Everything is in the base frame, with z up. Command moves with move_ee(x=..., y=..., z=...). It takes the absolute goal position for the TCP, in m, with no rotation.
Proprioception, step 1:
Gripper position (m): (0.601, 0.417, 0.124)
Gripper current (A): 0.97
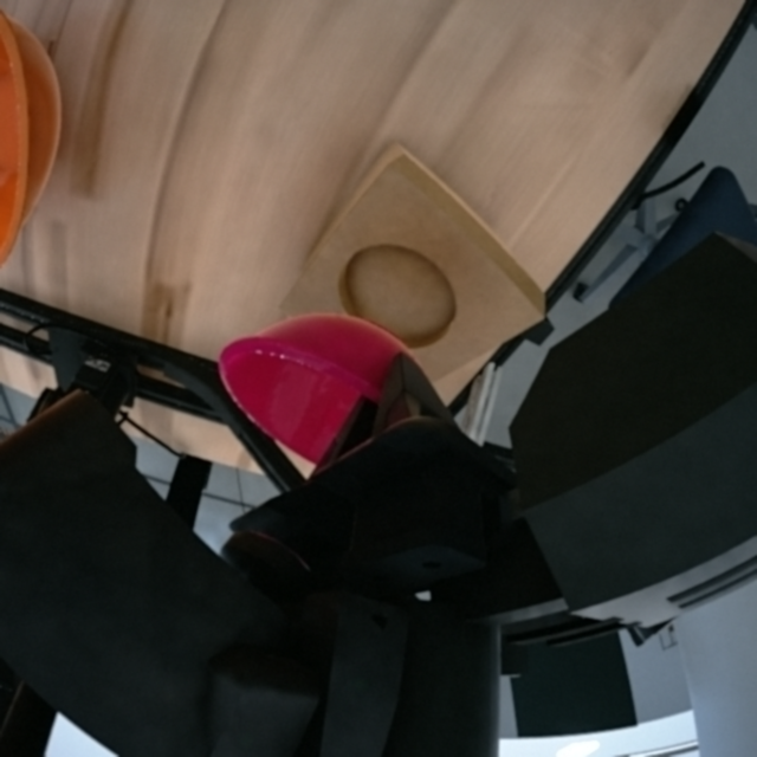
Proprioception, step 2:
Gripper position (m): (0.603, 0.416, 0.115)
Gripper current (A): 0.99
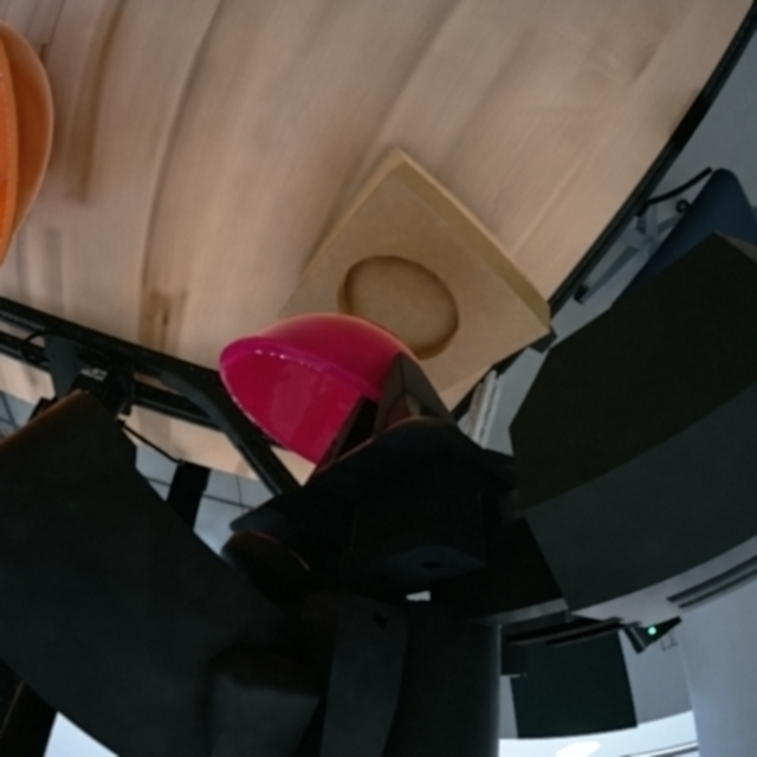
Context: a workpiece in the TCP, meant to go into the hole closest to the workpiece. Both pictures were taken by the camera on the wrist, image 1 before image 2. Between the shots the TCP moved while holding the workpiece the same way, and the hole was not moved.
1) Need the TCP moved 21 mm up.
move_ee(x=0.603, y=0.416, z=0.136)
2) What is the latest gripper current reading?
0.99 A
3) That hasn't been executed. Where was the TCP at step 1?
(0.601, 0.417, 0.124)
